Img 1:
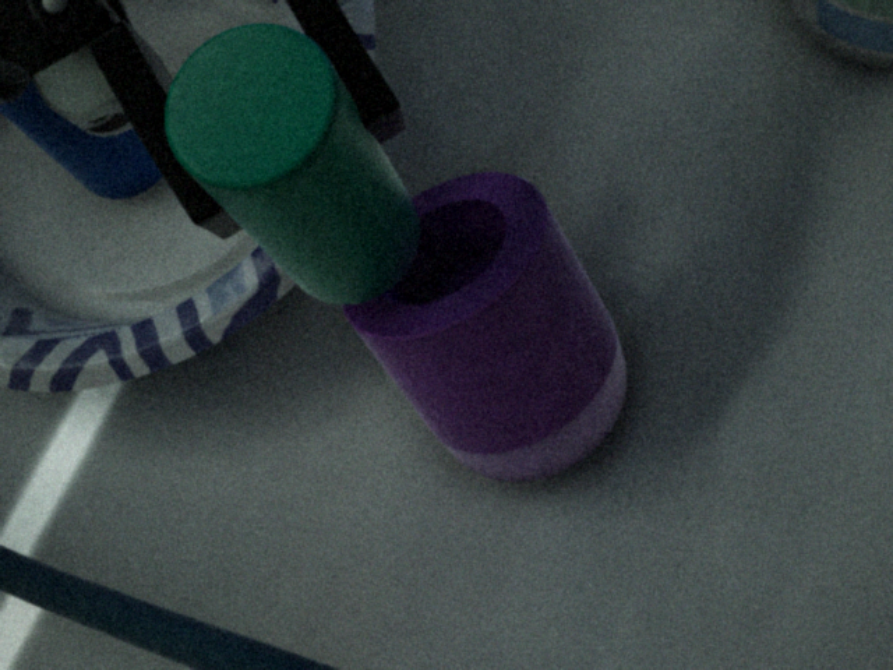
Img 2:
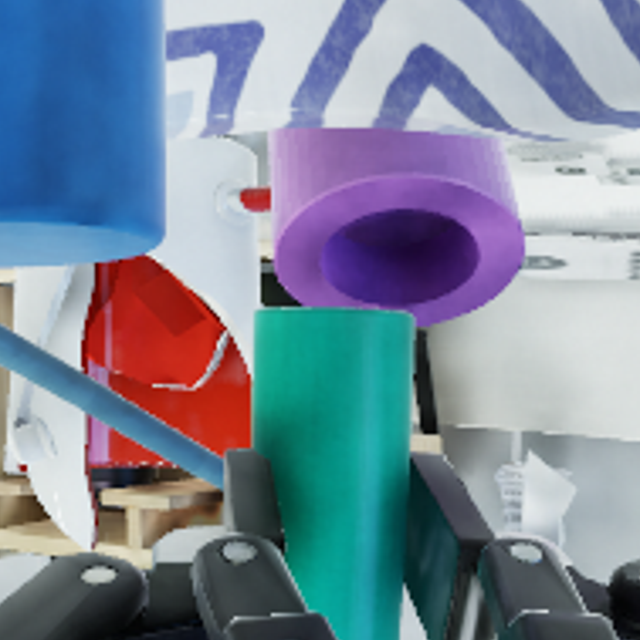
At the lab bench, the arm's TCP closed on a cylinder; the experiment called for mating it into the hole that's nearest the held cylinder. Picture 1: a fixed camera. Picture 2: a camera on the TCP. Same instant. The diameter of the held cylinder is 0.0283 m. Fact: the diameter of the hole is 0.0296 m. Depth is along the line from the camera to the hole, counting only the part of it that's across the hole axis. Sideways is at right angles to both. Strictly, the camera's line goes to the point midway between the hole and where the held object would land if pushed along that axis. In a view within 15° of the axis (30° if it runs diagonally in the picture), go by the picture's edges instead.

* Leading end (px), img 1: (351, 237)
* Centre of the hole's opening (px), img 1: (440, 250)
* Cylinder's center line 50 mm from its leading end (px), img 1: (270, 131)
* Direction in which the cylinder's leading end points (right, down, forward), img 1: [0.19, 0.27, 0.94]
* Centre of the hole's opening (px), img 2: (400, 260)
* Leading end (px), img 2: (333, 310)
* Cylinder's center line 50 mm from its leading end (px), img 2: (325, 587)
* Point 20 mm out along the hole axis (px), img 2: (409, 350)
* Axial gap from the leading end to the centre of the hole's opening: 13.2 mm
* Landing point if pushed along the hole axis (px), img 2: (329, 251)
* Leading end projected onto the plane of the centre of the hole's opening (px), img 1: (383, 283)
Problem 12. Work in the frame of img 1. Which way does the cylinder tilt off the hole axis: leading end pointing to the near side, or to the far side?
Far side
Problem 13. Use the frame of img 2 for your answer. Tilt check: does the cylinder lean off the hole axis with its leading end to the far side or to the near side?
Near side
